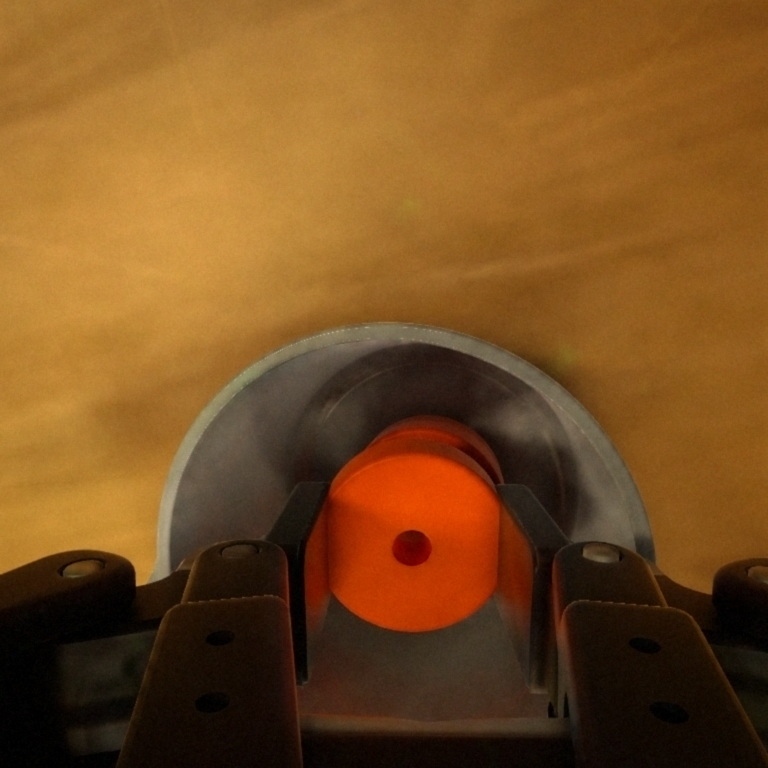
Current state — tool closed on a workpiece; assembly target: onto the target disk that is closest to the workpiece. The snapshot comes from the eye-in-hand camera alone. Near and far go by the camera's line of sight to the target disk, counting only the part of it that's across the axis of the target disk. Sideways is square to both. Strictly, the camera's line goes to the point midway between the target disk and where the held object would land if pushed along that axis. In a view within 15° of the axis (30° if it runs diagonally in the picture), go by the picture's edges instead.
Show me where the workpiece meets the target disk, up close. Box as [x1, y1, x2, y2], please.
[230, 390, 520, 680]
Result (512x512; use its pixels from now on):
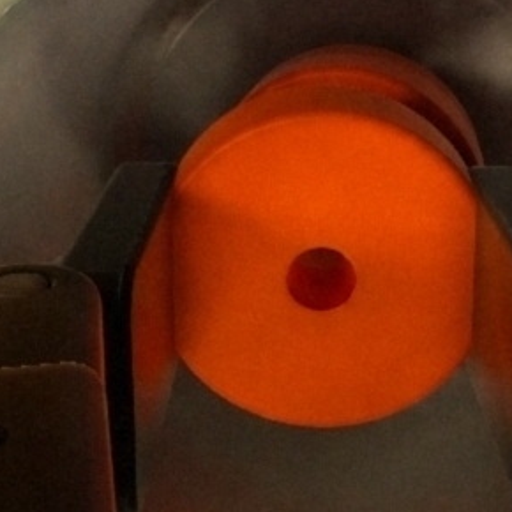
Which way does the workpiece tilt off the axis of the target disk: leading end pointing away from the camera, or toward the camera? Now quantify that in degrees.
toward, 1.1 deg
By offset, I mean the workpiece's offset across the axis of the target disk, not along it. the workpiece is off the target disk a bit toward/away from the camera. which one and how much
toward, 1.5 mm
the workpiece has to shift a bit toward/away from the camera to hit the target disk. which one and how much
away, 1.5 mm
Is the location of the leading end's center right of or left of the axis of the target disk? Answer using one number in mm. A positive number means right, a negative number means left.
-0.8
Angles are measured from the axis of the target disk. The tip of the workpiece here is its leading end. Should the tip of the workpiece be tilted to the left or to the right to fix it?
The tip should be tilted to the right.
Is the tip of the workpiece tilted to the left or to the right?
The tip is tilted to the left.
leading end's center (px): (321,235)
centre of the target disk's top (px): (339,209)
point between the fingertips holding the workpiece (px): (320,247)
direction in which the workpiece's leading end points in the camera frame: [0.02, -0.22, 0.97]
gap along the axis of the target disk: 14.1 mm
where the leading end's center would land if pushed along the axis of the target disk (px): (338,197)
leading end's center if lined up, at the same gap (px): (323,249)
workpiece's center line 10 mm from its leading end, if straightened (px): (307,268)
